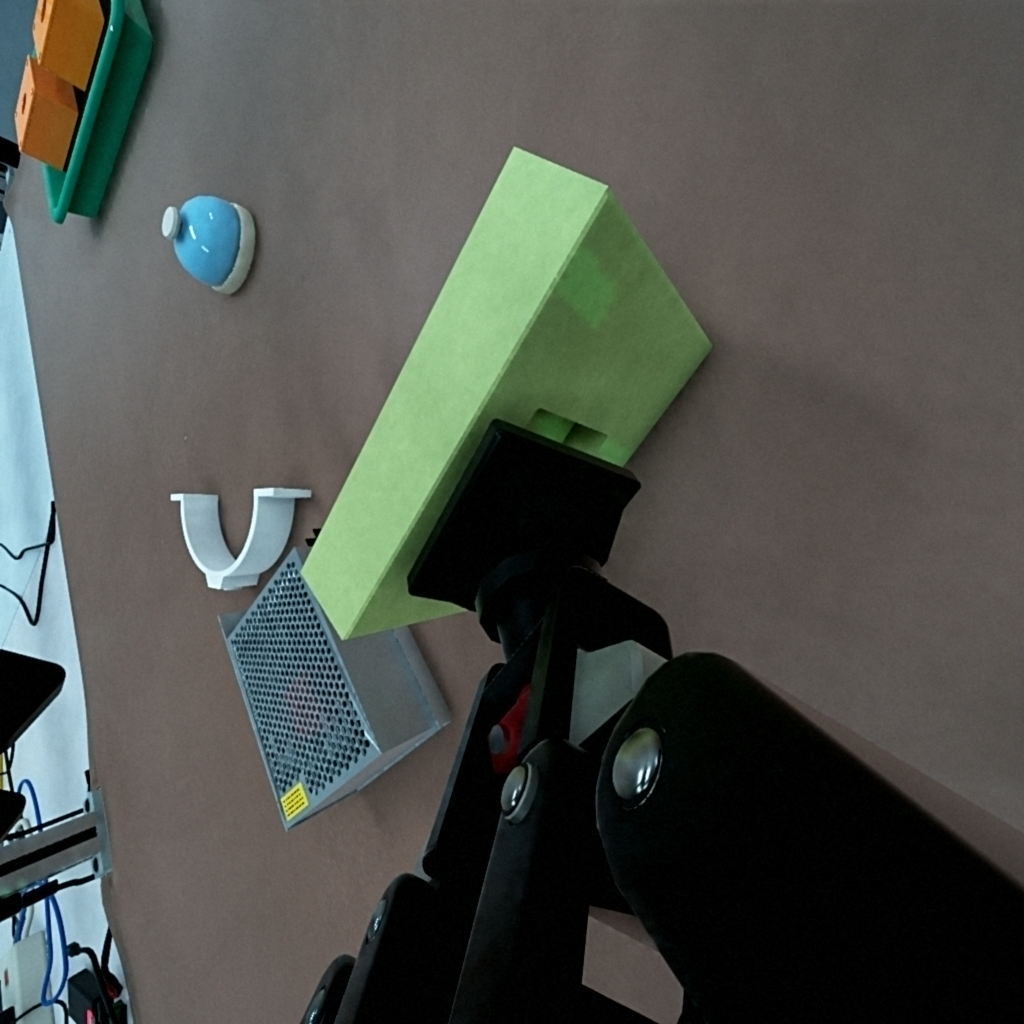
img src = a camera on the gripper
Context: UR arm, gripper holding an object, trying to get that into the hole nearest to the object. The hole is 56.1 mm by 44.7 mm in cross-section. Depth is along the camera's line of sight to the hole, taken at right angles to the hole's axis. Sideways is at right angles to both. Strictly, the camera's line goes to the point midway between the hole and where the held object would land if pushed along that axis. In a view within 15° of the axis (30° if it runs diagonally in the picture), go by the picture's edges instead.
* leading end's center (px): [515, 524]
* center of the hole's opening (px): [526, 499]
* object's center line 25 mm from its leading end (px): [540, 600]
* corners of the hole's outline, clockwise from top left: [538, 406], [609, 435], [518, 561], [432, 572]
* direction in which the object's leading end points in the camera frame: [-0.21, -0.63, 0.75]
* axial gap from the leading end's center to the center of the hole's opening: 13.3 mm
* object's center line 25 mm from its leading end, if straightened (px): [584, 593]
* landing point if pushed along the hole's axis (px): [484, 493]
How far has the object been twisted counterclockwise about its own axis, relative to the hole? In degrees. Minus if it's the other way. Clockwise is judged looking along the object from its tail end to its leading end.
+8
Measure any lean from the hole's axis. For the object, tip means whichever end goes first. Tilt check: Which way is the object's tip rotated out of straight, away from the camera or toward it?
The tip is rotated 25° away from the camera.
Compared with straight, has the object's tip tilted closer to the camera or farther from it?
Farther from the camera.
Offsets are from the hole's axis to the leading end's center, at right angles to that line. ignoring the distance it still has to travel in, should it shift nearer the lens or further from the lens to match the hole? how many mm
further from the lens, 20.7 mm
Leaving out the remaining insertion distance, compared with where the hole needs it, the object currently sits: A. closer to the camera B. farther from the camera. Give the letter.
A
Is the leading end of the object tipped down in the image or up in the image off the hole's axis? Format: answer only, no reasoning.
up
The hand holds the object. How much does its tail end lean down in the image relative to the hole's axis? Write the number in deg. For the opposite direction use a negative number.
+17
